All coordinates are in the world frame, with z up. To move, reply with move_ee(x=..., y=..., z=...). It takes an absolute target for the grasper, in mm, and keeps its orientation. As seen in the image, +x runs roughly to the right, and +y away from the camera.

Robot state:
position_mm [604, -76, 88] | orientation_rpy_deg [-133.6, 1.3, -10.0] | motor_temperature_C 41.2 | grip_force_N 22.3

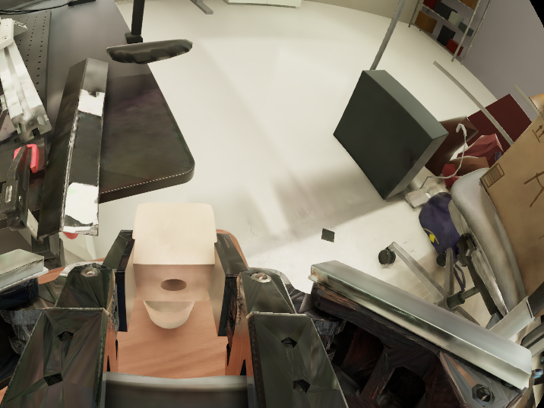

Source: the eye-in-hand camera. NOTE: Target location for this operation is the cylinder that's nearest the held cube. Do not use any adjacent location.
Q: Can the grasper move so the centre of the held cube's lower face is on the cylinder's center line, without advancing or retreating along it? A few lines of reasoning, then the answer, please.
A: Now at [604, -76, 88]
Move by [-2, 0, 0]
x: 604 - 2 = 602
y: -76 + 0 = -76
z: 88 + 0 = 88
=> move_ee(x=602, y=-76, z=88)

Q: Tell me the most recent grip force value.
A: 22.3 N

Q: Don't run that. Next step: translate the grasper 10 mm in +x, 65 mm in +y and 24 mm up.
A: move_ee(x=614, y=-11, z=112)
